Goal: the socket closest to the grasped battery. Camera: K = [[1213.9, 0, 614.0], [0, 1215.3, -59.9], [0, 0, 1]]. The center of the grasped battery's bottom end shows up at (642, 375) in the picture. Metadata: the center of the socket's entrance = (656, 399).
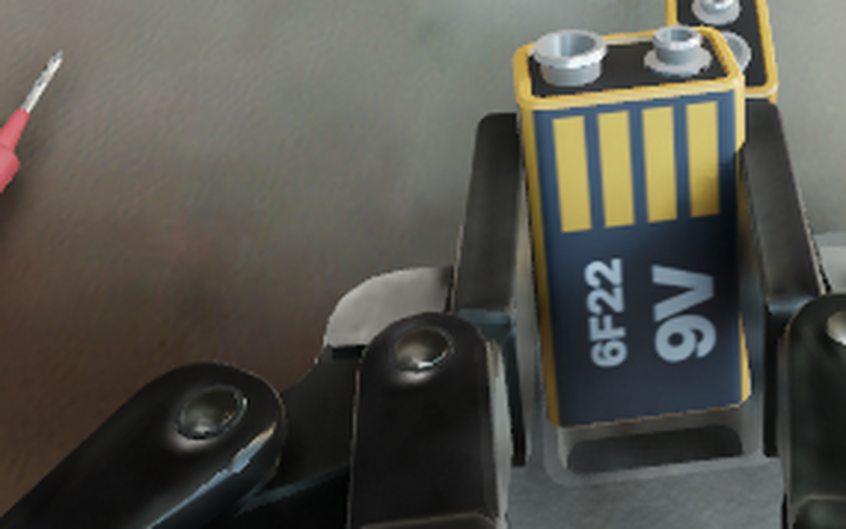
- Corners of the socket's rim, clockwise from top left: (551, 349), (744, 327), (769, 453), (560, 477)
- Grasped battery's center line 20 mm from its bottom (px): (634, 244)
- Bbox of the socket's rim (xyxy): [551, 327, 769, 477]
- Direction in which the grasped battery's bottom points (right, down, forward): [0.05, 0.94, 0.34]
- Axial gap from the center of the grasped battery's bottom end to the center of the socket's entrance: 7.0 mm
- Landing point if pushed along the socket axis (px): (643, 400)
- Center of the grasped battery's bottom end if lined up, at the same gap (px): (655, 373)
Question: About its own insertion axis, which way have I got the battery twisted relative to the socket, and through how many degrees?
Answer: Counterclockwise, through 2 degrees.
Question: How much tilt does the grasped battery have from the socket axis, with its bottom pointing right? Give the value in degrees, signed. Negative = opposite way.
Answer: 1
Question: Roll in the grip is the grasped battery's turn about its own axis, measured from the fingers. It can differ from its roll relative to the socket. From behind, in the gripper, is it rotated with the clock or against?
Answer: against
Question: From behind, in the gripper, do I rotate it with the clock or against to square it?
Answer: with
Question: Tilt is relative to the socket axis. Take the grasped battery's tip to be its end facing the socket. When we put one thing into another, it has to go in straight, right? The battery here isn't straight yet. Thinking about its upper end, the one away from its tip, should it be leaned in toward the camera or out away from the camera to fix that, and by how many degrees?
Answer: In toward the camera, 23 degrees.
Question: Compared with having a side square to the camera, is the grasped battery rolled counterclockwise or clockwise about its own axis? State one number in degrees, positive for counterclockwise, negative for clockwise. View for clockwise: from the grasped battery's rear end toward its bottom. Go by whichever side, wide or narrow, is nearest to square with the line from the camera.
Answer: 6
